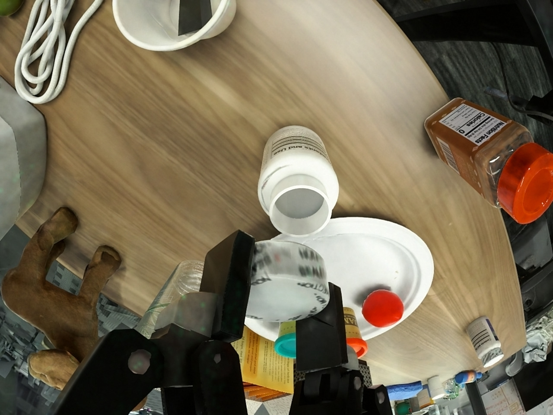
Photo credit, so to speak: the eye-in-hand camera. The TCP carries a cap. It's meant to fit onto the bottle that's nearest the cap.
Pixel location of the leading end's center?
[277, 267]
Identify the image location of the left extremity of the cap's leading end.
[229, 268]
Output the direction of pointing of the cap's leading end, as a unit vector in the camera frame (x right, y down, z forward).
[0.01, -0.70, 0.72]
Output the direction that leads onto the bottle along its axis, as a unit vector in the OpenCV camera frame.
[0.02, -0.54, 0.84]
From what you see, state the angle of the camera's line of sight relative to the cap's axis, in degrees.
57
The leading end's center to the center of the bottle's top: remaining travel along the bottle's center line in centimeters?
3.43 cm
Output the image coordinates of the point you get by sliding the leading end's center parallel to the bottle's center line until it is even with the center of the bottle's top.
[278, 218]
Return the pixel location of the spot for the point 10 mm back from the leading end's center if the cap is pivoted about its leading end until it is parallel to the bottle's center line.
[276, 286]
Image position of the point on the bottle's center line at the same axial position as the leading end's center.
[304, 261]
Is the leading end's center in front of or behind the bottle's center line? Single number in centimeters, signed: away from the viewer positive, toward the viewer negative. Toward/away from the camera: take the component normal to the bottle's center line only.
0.31
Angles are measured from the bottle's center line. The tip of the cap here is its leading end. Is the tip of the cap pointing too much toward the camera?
Yes
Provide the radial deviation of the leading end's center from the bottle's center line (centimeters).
1.16
